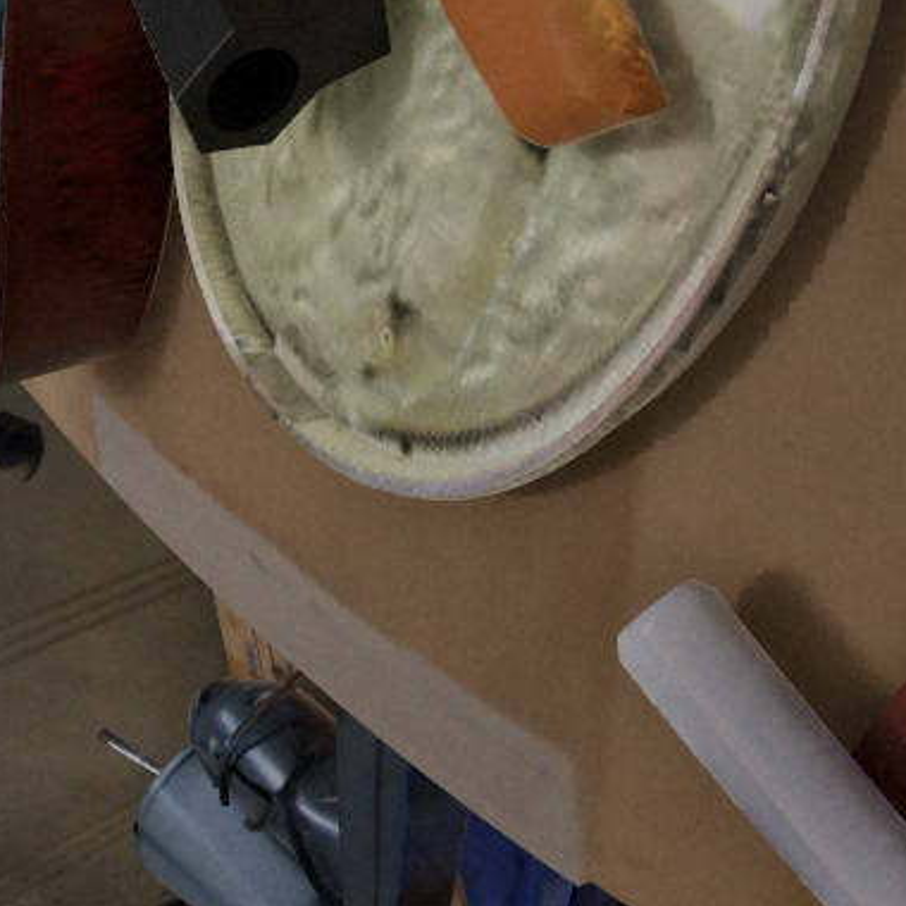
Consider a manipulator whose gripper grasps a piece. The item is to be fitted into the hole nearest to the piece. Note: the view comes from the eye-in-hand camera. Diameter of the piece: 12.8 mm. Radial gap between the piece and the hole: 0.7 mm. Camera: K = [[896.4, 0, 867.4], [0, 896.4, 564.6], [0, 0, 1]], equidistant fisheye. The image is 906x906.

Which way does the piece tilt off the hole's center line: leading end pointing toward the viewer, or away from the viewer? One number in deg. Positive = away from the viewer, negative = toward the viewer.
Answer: -1

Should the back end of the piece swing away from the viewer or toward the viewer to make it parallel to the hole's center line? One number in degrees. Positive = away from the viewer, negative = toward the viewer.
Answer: -1

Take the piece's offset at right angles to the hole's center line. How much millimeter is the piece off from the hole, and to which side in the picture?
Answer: 6.0 mm to the right

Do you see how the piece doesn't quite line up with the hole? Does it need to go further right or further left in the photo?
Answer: It needs to go further left.

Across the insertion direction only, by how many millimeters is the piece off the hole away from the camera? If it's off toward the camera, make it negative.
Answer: +4.3 mm

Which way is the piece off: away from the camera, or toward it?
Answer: away
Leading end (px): (654,608)
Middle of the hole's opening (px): (253,91)
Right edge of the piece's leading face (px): (699,574)
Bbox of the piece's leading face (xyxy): [610, 573, 699, 644]
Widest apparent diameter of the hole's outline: 106 px
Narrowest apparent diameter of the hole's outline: 69 px
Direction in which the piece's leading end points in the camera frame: [-0.62, -0.78, -0.01]
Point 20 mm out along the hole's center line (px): (301,177)
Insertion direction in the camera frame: [-0.62, -0.79, 0.00]
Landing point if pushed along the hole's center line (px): (298,84)
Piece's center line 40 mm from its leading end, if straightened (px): (882,890)
